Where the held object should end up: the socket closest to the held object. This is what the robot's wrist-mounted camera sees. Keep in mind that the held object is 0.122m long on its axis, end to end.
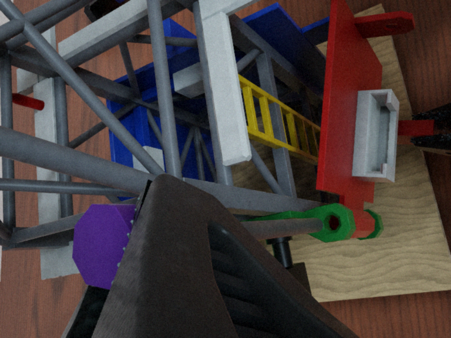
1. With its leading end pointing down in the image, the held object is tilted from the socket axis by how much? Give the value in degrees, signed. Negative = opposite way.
-3

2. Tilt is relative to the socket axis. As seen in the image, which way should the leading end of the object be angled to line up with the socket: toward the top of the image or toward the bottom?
bottom

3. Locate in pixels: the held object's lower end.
(320, 224)

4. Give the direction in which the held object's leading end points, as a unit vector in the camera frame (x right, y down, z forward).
[0.52, 0.08, 0.85]

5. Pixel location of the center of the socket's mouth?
(330, 222)

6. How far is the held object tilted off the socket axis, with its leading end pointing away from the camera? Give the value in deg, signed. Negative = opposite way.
0

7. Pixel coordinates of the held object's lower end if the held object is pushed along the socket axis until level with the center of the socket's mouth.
(322, 224)

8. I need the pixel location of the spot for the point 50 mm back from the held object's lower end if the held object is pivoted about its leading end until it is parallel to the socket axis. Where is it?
(271, 222)

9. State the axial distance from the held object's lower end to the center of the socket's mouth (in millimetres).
3.0 mm

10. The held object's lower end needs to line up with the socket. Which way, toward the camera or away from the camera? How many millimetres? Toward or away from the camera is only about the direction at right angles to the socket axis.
Toward, 3.2 mm

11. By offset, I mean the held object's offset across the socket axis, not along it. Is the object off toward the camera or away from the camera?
away from the camera

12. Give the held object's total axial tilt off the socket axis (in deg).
3°
